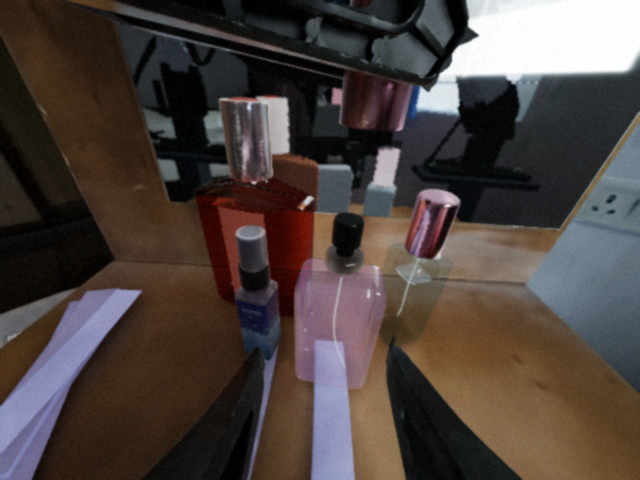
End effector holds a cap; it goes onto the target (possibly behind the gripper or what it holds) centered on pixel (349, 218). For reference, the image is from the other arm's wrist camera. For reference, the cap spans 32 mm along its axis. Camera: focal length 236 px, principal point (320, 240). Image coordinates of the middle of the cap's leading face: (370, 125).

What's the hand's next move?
Move the cap 2.6 mm left. Then push it straight on.
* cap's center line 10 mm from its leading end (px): (376, 86)
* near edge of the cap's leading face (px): (370, 130)
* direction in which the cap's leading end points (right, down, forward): [-0.06, 0.83, 0.55]
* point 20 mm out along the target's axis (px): (356, 162)
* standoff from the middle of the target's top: 30.9 mm
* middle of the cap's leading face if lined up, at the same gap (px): (361, 125)
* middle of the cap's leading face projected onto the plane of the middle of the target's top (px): (356, 217)
